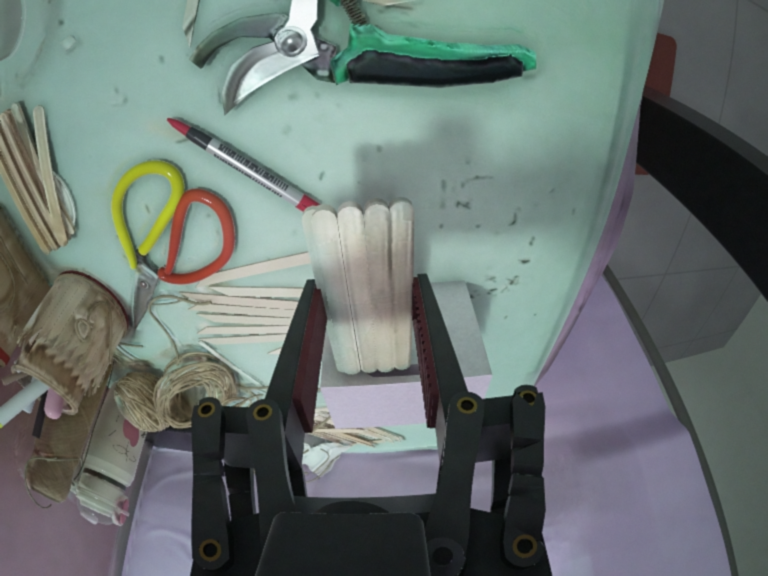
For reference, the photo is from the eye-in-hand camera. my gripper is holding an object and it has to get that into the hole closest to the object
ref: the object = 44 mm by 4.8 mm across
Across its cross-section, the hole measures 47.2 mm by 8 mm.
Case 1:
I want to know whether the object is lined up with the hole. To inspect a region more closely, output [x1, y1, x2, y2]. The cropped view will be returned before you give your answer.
[190, 170, 500, 480]
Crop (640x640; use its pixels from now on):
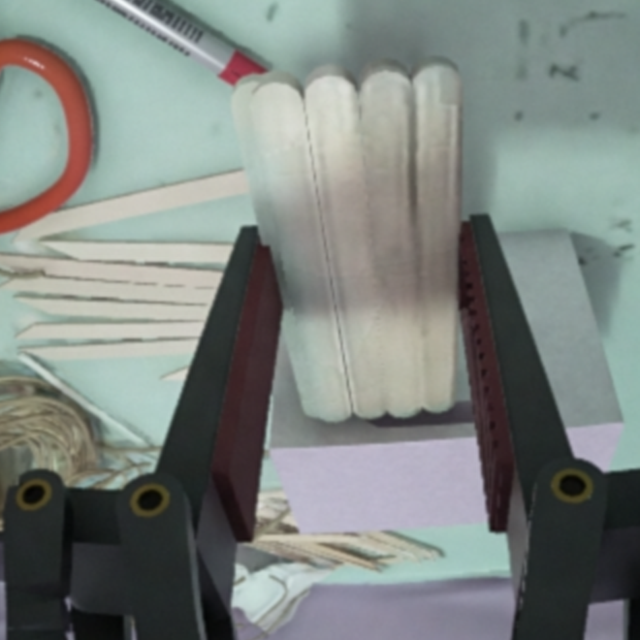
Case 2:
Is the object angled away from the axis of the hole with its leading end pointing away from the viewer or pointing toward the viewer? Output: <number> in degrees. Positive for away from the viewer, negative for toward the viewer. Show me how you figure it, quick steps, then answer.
If it were straight, the object would be seen about 34° from end-on
It's seen about 33° from end-on
Its back end leans 34 - 33 = 1° toward the viewer, so its leading end points away from the viewer
=> +1
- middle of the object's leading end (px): x=381, y=412
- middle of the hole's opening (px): x=445, y=413
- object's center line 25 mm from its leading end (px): x=375, y=362
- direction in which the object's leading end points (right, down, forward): [0.04, 0.71, 0.70]
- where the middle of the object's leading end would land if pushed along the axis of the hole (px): x=381, y=415
